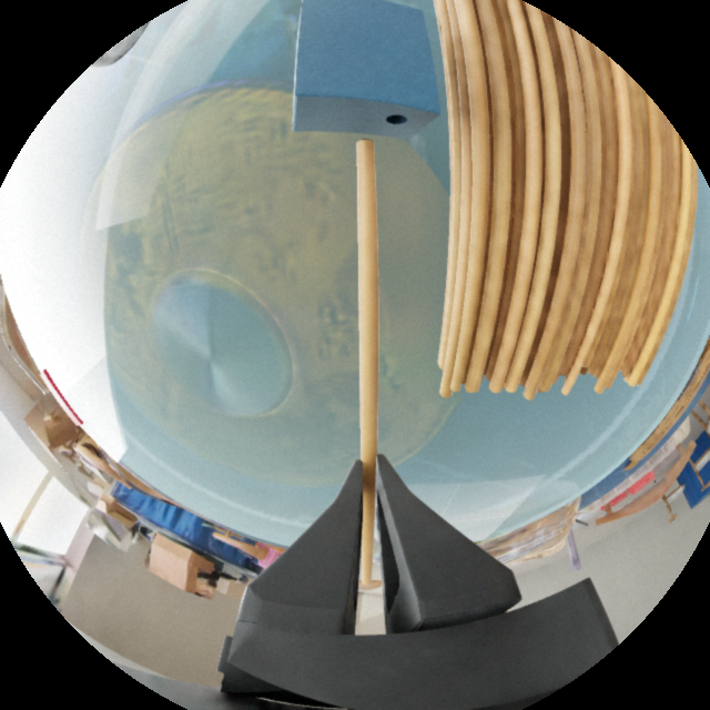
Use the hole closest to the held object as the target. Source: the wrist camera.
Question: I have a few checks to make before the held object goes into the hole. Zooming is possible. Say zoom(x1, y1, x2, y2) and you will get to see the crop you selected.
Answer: zoom(310, 90, 450, 230)
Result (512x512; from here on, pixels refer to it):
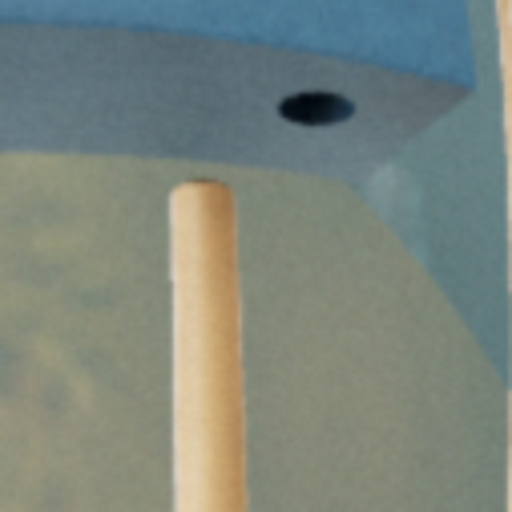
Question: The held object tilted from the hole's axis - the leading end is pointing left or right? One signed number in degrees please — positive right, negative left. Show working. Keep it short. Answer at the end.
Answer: Leading end at [202, 187]
20 mm back along its center line: [209, 403]
If it were straight, that would be at [209, 403]
The difference has a component of 0.5 px left
At about 12.36 px/mm, that's 0.5 / 12.36 = 0.0 mm
Its rear end leans asin(0.0 / 20) = 0° that way
So: 0
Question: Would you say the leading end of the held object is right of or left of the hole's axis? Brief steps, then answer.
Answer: Leading end at [202, 187], hole at [316, 109]
Gap along the axis ≈ 8.3 mm
Pushed straight in, it lands at [199, 107]
Its miss has a component of 116.5 px left
Scale that way ≈ 11.88 px/mm
Offset = 116.5 / 11.88 = 9.8 mm
So: left
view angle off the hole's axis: 61 degrees
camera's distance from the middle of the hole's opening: 9.4 cm
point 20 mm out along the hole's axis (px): [327, 311]
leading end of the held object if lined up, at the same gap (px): [321, 188]
